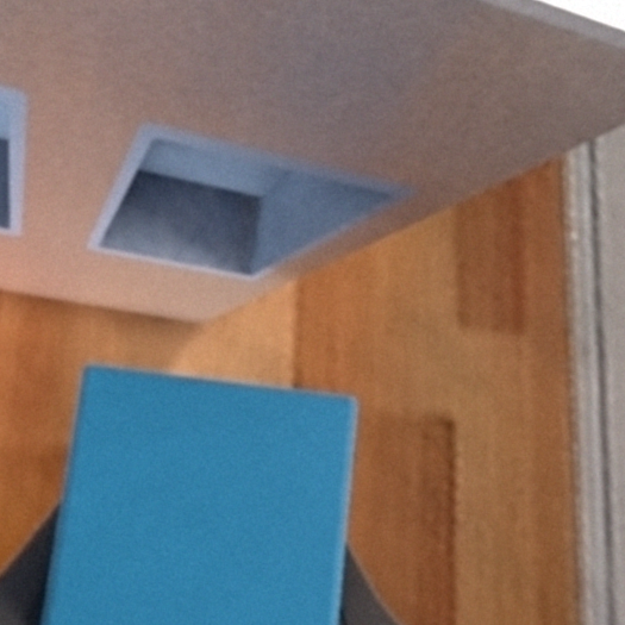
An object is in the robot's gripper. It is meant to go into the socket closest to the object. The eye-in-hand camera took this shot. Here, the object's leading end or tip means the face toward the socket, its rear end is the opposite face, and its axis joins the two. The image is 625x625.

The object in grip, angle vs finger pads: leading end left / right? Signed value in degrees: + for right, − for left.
+1
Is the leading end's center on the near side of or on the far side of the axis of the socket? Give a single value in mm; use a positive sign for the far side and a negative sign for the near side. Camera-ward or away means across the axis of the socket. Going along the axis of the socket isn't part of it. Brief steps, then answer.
Leading end at (215, 392), socket at (216, 226)
Gap along the axis ≈ 28.5 mm
Pushed straight in, it lands at (238, 209)
Its miss has a component of 19.1 px to the near side
Scale that way ≈ 1.85 px/mm
Offset = 19.1 / 1.85 = 10.3 mm
Final answer: -10.3
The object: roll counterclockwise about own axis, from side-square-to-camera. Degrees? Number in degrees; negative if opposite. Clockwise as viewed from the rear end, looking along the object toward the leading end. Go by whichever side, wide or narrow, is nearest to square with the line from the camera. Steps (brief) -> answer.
Across its leading end, its midline runs from (113, 379) to (315, 405)
Square to the camera, that would run from (113, 380) to (315, 405)
So it's rolled about 1° clockwise
Final answer: -1
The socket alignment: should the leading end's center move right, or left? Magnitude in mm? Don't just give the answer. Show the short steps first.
Leading end at (215, 392), socket at (216, 226)
Gap along the axis ≈ 28.5 mm
Pushed straight in, it lands at (238, 209)
Its miss has a component of 19.9 px right
Scale that way ≈ 6.15 px/mm
Offset = 19.9 / 6.15 = 3.2 mm
Final answer: 3.2 mm left
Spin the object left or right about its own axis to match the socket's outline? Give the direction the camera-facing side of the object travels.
right
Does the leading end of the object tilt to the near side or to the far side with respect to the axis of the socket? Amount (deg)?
1° to the near side
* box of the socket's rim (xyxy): [97, 136, 394, 276]
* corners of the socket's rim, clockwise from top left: (153, 136), (394, 194), (251, 276), (97, 246)
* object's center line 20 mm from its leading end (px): (197, 532)
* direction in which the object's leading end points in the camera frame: [0.12, -0.98, 0.18]
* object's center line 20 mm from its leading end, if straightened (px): (197, 532)
